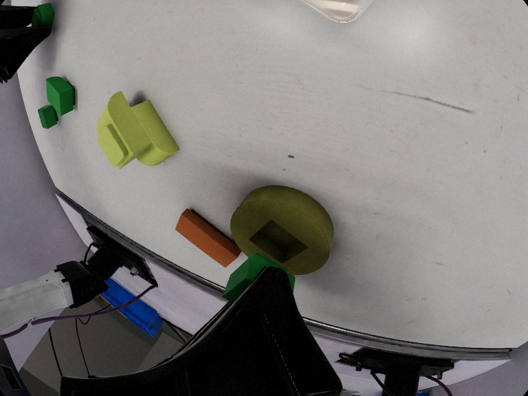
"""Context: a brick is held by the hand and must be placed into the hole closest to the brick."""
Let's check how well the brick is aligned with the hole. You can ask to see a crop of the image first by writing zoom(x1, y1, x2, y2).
zoom(220, 190, 330, 300)
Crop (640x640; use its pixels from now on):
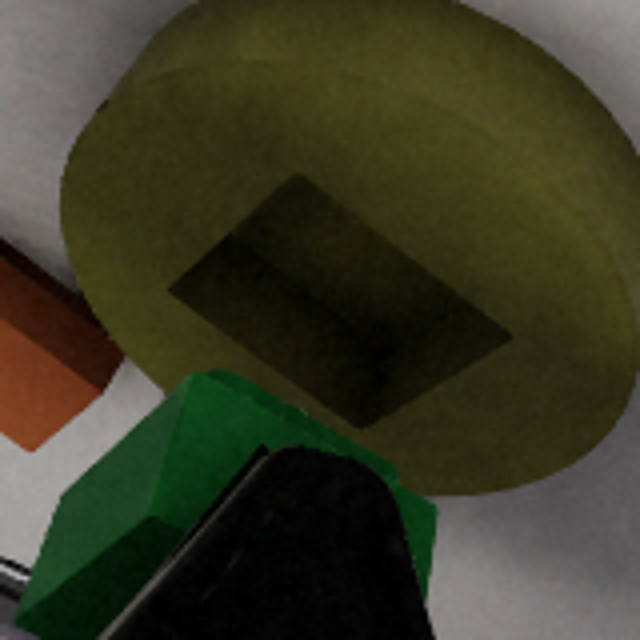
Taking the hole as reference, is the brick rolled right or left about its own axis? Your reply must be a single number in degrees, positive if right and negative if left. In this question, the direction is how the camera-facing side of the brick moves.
0
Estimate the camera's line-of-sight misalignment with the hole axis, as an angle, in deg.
52°
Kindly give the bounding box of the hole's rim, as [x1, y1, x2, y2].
[165, 170, 515, 431]
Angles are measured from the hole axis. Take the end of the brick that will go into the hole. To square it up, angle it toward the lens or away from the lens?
Toward the lens
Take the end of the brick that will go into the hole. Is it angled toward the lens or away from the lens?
Away from the lens
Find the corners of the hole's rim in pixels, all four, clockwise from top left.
(165, 290), (296, 170), (515, 337), (360, 431)
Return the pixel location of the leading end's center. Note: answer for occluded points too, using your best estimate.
(251, 469)
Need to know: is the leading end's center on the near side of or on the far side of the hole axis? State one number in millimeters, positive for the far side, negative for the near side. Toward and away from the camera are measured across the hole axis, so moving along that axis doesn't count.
4.8
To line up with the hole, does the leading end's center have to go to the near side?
yes
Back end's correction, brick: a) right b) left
b
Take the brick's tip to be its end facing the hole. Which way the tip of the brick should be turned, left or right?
It should be turned to the right.
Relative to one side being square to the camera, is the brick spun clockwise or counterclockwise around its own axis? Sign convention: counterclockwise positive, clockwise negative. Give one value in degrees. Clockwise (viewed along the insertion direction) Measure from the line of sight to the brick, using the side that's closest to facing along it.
-24
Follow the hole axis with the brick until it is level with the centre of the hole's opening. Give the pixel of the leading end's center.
(317, 333)
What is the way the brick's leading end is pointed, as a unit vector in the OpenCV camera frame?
[0.19, -0.54, 0.82]
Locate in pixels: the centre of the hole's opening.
(331, 314)
